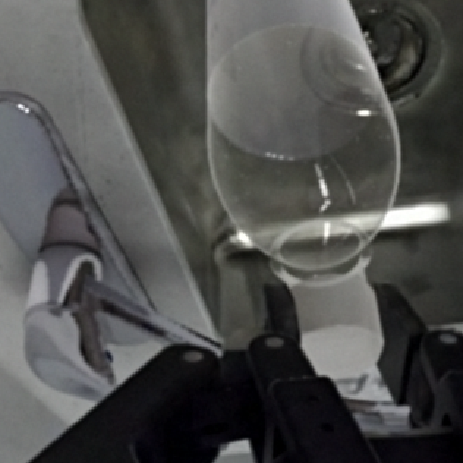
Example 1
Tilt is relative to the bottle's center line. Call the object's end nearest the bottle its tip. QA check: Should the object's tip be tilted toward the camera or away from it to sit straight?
The tip should be tilted 4° toward the camera.
